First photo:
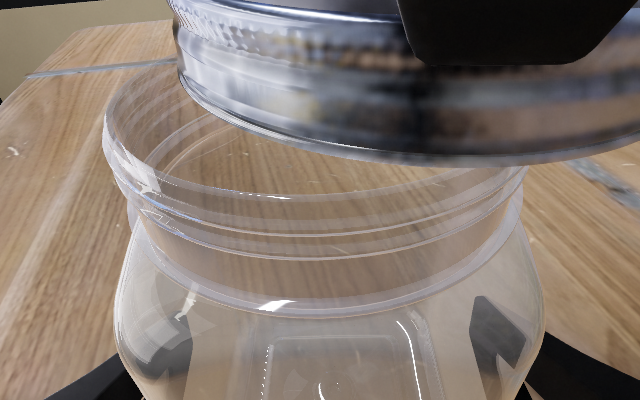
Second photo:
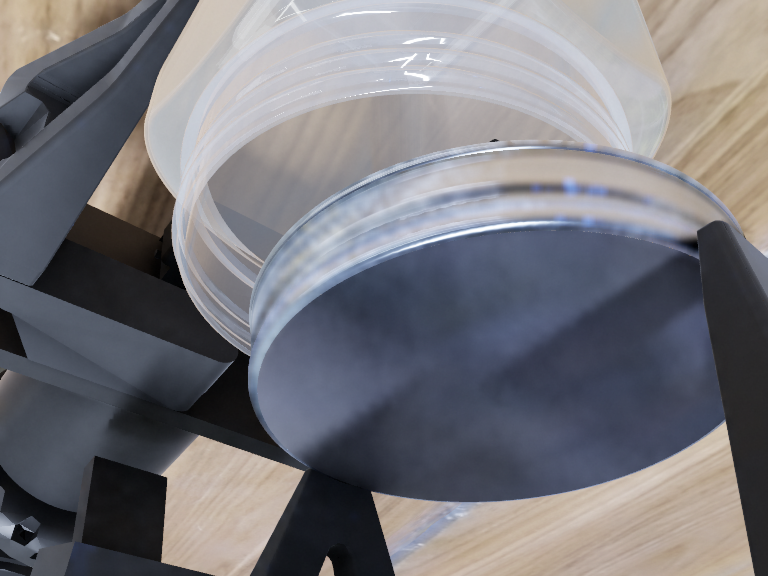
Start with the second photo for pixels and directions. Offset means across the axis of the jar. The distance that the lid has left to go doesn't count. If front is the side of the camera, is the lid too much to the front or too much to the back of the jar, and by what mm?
Too much to the back, 10.8 mm.

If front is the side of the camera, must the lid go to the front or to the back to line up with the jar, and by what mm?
To the front, 10.8 mm.

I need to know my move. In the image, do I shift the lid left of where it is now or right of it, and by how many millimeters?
Left of it, 14.4 mm
